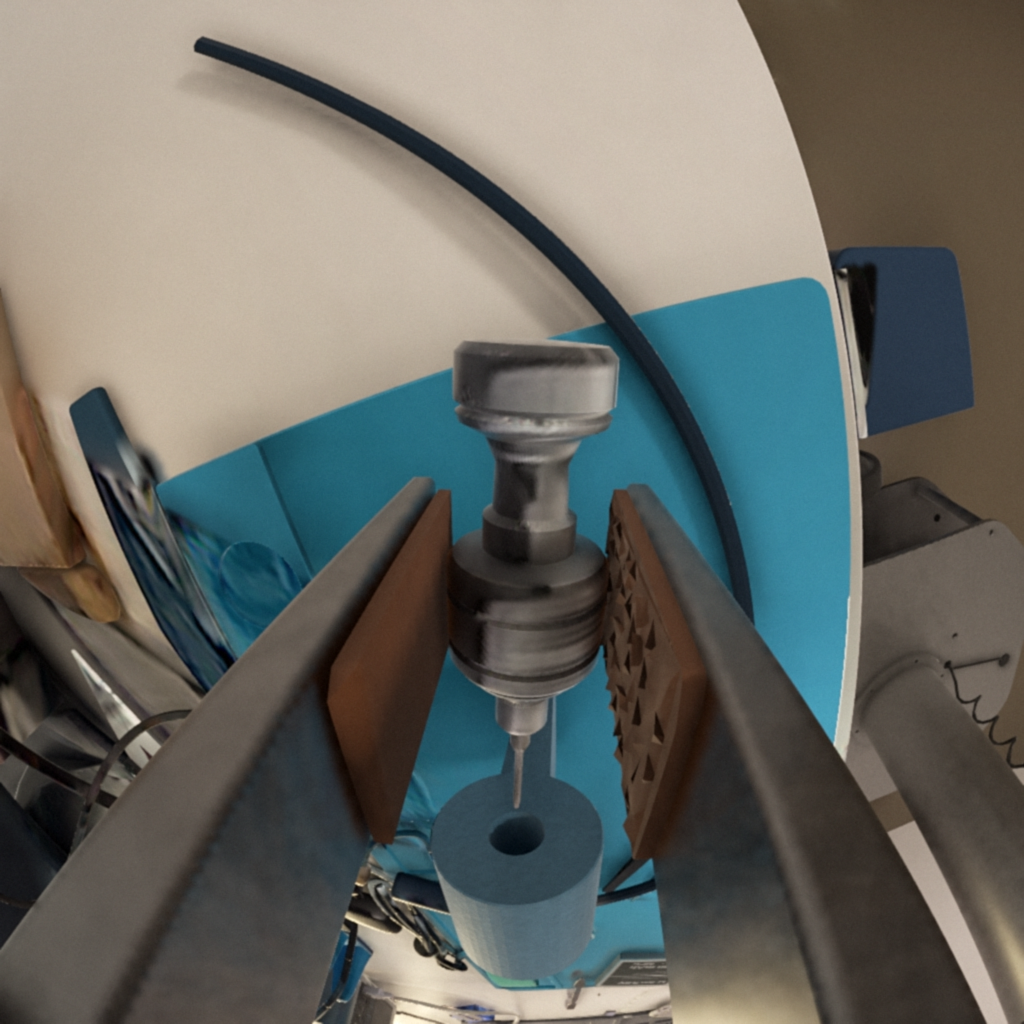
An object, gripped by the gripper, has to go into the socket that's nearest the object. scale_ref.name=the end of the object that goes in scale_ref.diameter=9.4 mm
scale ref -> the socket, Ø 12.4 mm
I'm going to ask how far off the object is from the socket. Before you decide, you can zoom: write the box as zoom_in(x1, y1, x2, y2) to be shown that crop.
zoom_in(410, 690, 600, 880)
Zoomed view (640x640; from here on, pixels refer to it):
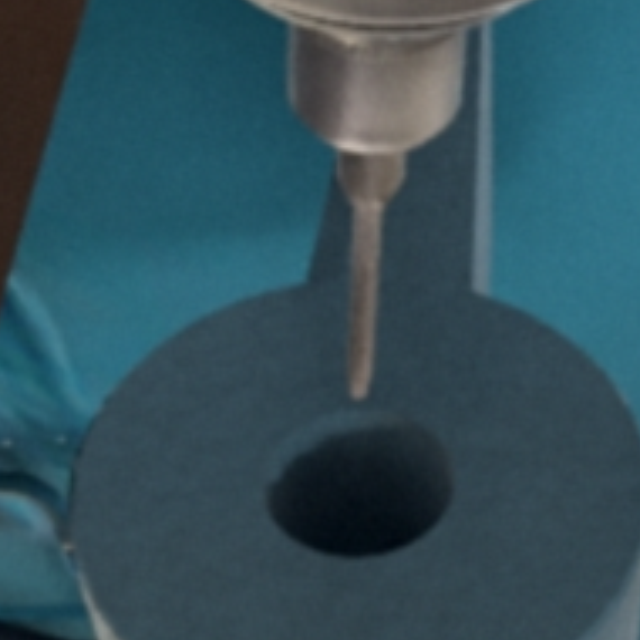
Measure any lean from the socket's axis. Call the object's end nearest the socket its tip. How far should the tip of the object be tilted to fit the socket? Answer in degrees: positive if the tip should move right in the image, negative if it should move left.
+5°
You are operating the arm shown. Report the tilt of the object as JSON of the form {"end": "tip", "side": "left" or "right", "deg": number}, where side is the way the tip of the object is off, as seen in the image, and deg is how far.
{"end": "tip", "side": "left", "deg": 5}
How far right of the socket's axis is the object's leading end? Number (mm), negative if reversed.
0.4
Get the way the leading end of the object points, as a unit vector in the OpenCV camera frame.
[-0.03, 0.94, 0.35]
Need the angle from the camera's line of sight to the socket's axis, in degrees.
35
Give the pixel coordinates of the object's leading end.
[357, 395]
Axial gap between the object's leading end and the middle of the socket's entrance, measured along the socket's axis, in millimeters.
5.1 mm
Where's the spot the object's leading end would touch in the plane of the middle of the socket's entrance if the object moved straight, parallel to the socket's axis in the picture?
[361, 440]
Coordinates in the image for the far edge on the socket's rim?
[352, 409]
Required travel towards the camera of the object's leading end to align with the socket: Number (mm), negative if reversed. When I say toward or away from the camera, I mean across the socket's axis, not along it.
3.4
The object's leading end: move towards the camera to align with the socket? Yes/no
Yes
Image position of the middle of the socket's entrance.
[358, 481]
